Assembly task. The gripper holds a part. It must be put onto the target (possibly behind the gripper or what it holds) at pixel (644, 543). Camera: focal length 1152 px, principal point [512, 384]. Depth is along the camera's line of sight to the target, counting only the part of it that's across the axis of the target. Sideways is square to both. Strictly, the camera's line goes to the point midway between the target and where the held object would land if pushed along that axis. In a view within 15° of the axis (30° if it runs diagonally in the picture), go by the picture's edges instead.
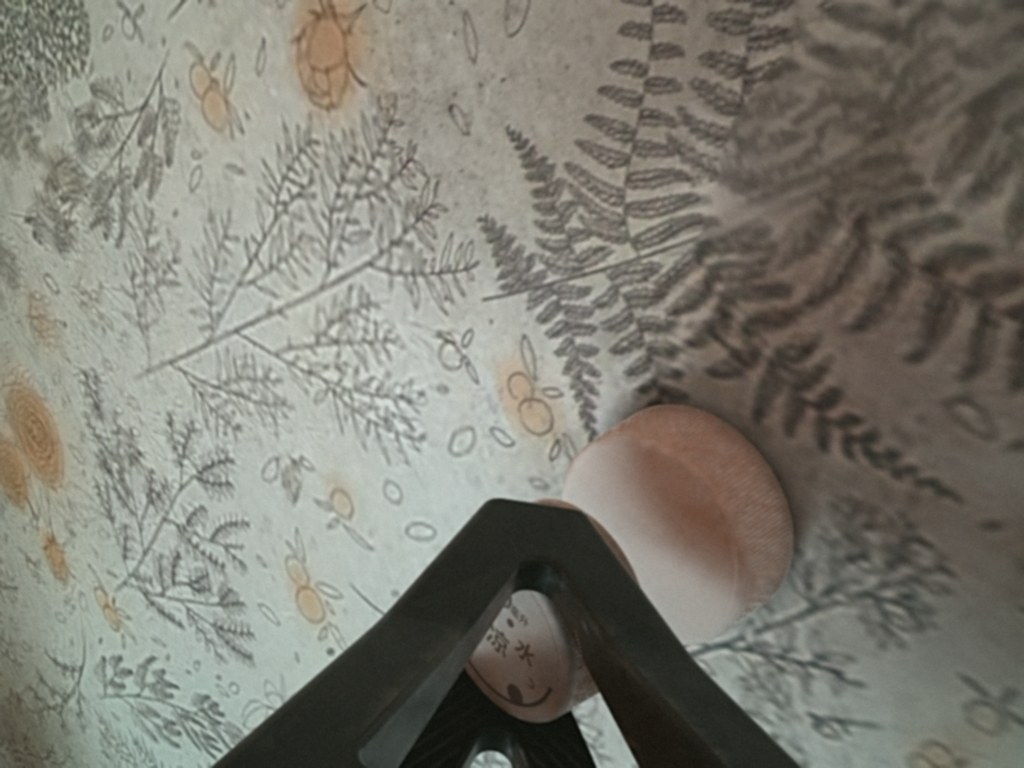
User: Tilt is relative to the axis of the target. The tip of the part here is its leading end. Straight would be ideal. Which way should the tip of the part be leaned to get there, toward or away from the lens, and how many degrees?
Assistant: Away from the lens, 2°
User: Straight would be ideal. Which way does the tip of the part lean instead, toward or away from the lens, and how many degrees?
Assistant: Toward the lens, 2°
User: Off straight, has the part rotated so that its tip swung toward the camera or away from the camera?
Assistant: Toward the camera
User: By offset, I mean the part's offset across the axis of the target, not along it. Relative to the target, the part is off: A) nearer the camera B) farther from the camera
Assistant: A
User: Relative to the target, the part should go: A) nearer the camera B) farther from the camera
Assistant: B
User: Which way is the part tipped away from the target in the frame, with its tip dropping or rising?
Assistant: dropping
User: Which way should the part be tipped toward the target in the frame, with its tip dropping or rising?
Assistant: rising
